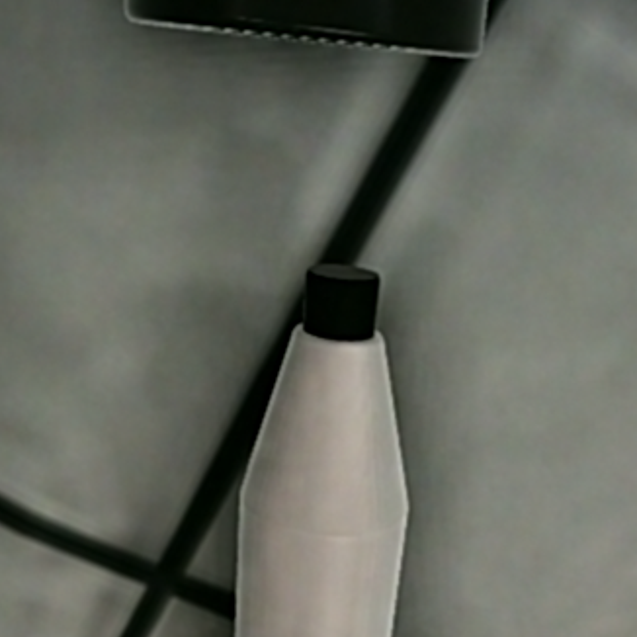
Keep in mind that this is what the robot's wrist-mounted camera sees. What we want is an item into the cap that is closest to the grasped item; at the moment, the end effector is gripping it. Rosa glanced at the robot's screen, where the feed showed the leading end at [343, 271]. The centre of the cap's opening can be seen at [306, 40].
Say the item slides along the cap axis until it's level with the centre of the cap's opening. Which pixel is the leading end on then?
[362, 46]
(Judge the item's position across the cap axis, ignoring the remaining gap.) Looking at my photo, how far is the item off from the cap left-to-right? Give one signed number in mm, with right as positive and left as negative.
+2.6 mm
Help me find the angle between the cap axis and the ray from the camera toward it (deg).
89°
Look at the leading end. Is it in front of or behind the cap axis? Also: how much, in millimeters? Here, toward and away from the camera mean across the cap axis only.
Hard to tell from this view: probably between 2.0 mm in front and 11.0 mm behind. A closer look or another angle would help.
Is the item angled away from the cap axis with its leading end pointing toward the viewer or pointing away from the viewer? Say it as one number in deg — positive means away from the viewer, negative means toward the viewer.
+1
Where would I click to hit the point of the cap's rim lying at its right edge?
[418, 51]
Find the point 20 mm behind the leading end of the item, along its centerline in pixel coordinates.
[316, 595]
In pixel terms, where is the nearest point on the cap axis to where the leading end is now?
[293, 274]
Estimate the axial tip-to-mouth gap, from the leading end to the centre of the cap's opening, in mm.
10.4 mm
